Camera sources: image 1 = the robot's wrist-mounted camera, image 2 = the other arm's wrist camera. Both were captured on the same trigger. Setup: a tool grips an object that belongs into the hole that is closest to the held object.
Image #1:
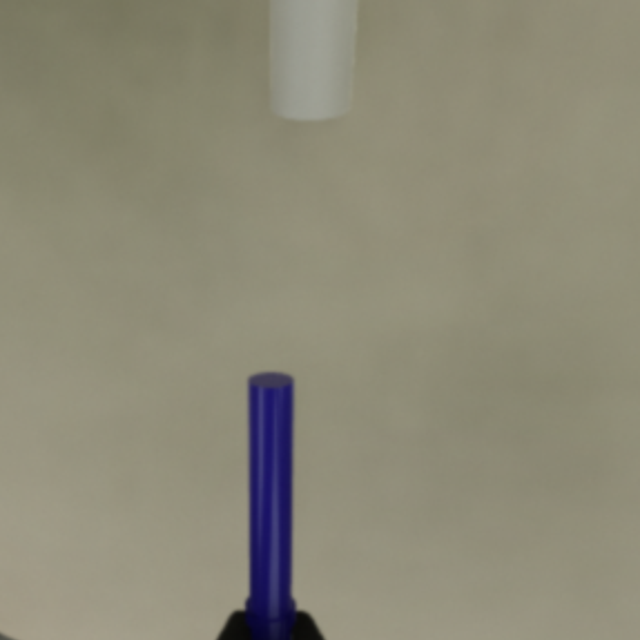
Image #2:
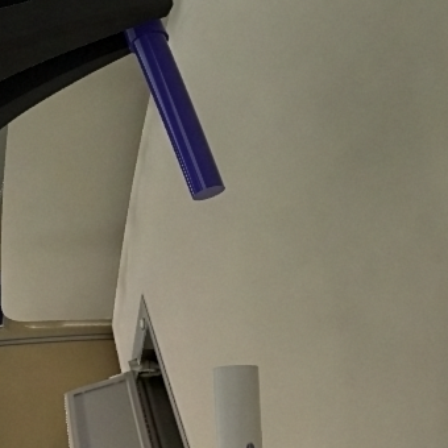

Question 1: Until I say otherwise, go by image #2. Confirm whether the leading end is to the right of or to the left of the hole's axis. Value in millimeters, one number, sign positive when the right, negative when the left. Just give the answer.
-3
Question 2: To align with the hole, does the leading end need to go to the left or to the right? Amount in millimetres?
Right, 3 mm
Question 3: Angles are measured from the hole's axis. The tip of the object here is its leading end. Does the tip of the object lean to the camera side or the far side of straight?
It leans to the far side, by 7°.
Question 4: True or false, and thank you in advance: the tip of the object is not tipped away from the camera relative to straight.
False
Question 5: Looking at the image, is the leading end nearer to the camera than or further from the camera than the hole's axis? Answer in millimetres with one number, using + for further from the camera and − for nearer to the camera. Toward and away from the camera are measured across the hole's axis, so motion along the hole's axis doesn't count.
-6
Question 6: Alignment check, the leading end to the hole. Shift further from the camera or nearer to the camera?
Further
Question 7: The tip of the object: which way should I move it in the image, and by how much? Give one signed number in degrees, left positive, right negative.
16°
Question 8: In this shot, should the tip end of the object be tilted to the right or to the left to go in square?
It should be tilted to the left.
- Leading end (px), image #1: (270, 379)
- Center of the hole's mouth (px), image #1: (310, 107)
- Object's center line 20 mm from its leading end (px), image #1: (270, 512)
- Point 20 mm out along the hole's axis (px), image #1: (305, 281)
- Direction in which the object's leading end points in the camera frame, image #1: [-0.02, -0.92, -0.40]
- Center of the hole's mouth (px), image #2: (235, 367)
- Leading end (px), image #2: (208, 193)
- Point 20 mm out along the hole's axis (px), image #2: (230, 261)
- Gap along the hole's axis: 31 mm
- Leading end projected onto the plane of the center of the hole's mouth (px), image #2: (215, 364)
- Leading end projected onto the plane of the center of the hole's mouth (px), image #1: (267, 124)
